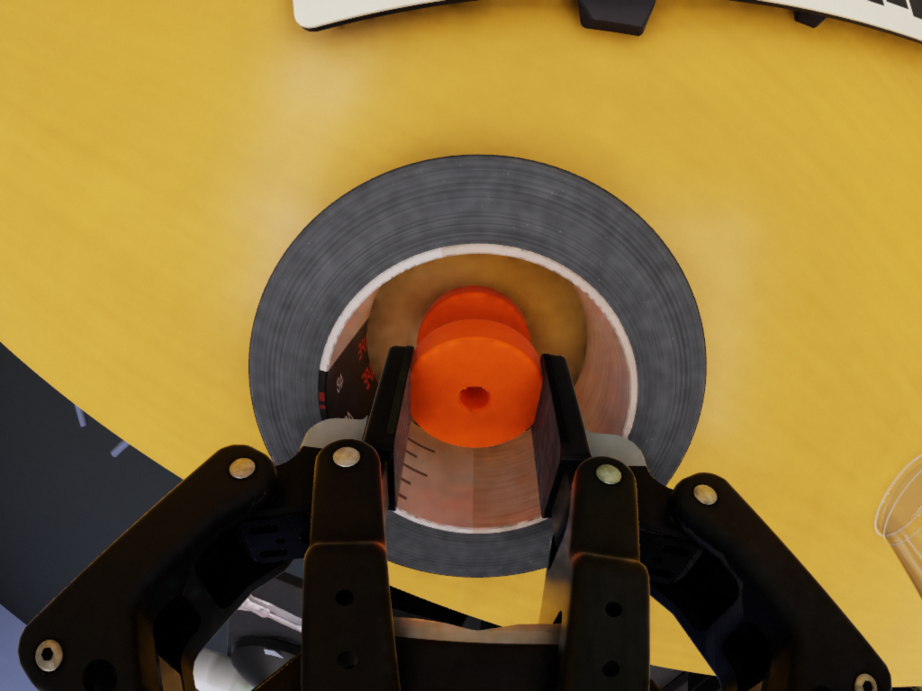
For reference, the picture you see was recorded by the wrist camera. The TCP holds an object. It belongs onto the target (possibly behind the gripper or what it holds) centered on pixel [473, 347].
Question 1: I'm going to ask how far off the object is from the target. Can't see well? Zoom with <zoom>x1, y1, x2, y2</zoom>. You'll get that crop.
<zoom>330, 220, 550, 440</zoom>
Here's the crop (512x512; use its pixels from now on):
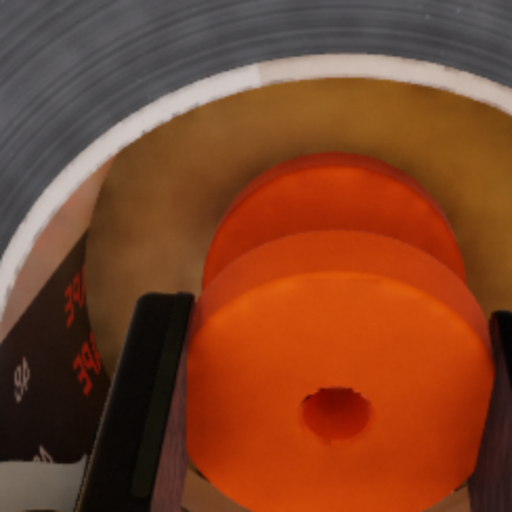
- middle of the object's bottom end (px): (336,362)
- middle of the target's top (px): (334,296)
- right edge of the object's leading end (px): (491,362)
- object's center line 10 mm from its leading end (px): (336,416)
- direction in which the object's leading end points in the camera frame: [0.03, -0.54, 0.84]
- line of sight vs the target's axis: 19°
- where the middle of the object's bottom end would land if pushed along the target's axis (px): (336,297)
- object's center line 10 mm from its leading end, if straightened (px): (336,398)
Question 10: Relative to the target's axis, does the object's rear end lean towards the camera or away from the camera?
away
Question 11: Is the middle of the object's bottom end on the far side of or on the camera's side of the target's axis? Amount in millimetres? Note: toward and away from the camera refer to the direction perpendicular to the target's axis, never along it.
0.1 mm to the far side
